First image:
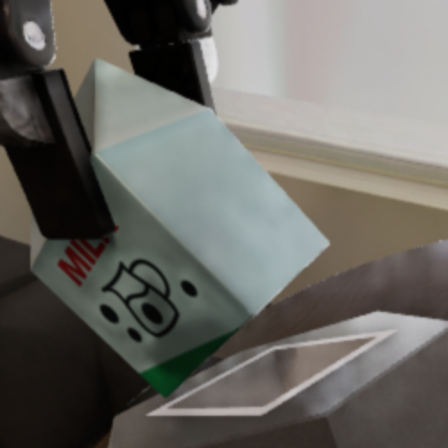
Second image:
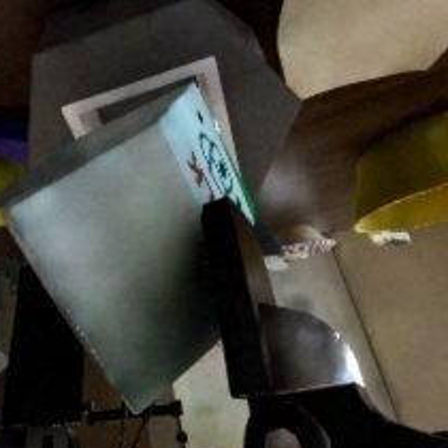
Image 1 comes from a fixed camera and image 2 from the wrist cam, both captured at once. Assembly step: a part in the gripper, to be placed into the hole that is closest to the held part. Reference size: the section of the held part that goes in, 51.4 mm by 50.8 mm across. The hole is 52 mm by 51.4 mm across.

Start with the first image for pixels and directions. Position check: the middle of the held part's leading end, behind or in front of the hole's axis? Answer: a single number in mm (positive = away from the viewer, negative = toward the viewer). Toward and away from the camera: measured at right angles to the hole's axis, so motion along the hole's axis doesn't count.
+0.9
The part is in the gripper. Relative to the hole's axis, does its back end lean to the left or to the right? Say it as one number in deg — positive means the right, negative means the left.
-24
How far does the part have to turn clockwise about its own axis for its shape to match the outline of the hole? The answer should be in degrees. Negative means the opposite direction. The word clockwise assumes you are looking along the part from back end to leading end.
+12
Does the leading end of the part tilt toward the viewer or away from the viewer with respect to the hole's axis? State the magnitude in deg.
toward, 6°
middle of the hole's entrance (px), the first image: [269, 373]
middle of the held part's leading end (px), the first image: [250, 321]
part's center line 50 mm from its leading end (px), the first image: [130, 197]
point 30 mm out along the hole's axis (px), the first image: [235, 282]
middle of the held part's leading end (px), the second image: [164, 170]
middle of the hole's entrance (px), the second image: [158, 147]
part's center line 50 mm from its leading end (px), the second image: [121, 245]
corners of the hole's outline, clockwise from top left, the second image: [75, 114], [204, 71], [229, 176], [121, 208]
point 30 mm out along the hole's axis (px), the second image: [168, 194]
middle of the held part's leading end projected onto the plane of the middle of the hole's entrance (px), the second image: [158, 145]
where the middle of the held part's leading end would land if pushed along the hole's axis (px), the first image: [269, 372]
